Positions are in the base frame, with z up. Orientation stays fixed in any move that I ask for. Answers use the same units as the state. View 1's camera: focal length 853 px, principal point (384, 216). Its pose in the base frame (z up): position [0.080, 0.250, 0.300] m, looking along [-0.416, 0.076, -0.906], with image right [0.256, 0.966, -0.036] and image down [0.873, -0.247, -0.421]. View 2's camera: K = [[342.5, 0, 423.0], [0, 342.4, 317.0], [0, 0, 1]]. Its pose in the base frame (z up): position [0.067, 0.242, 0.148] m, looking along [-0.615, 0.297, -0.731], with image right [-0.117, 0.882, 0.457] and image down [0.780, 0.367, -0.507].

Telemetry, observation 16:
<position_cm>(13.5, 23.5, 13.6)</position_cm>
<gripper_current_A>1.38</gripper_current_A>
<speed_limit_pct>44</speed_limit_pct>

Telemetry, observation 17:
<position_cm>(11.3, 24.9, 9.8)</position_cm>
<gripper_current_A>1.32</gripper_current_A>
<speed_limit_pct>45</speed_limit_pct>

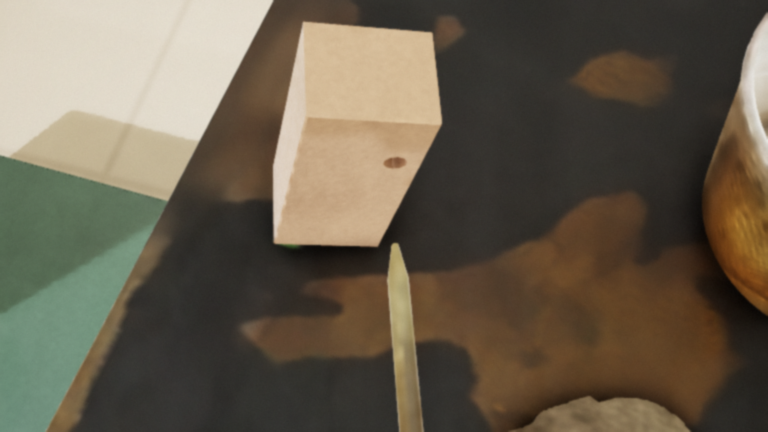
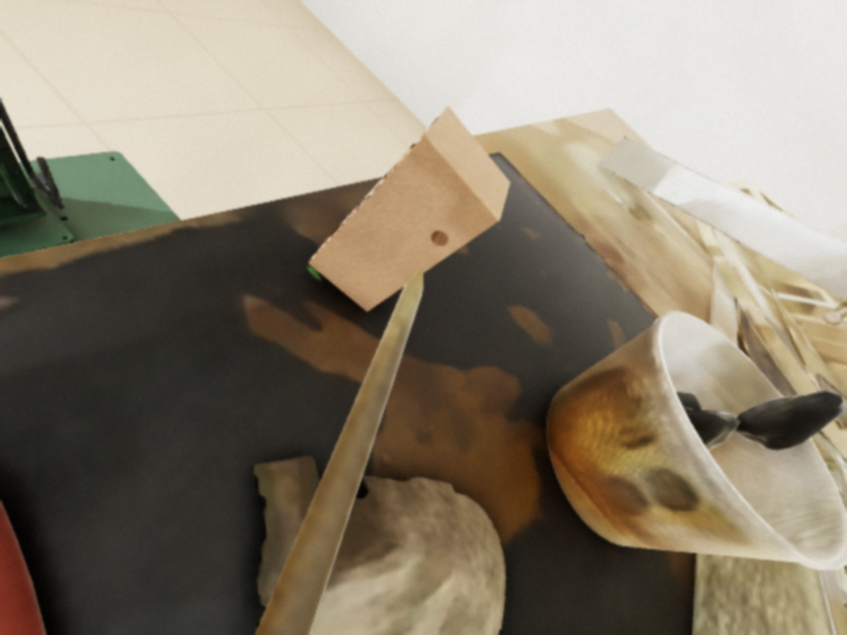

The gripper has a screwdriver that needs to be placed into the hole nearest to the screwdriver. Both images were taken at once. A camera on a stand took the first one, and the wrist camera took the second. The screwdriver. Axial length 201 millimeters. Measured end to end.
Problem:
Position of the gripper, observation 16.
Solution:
(13.5, 23.5, 13.6)

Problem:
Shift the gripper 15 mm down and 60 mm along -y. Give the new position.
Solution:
(11.3, 18.9, 8.3)

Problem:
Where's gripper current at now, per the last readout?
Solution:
1.32 A
